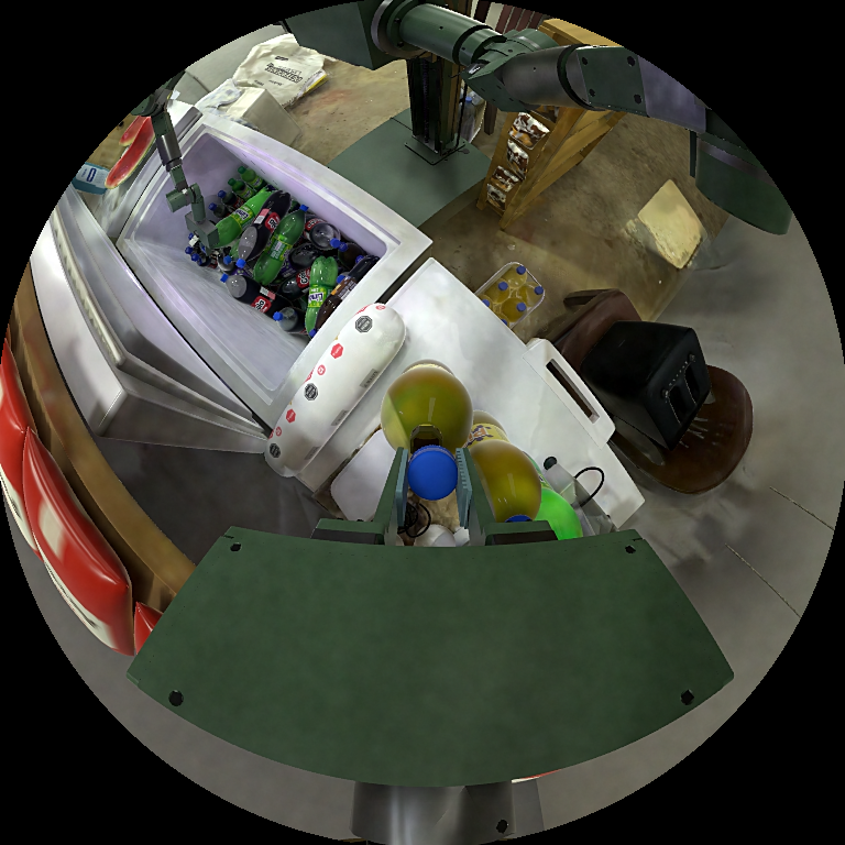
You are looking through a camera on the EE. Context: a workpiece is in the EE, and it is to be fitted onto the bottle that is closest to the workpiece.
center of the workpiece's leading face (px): (432, 470)
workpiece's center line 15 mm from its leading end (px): (432, 475)
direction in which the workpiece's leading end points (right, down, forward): [0.02, -0.04, 1.00]
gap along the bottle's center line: 35.7 mm
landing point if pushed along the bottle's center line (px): (432, 449)

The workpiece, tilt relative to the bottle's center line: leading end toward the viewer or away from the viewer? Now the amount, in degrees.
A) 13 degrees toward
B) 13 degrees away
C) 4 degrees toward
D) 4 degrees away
B

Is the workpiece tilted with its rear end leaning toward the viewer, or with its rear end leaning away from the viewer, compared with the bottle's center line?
toward

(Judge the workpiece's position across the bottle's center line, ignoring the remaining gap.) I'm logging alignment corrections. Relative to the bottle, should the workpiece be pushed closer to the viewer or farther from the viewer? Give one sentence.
It should be pushed closer to the viewer.

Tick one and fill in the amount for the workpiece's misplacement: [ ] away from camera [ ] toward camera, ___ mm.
Away from camera, 2.7 mm

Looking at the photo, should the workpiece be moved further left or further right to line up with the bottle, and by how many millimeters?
Further left, 4.1 mm
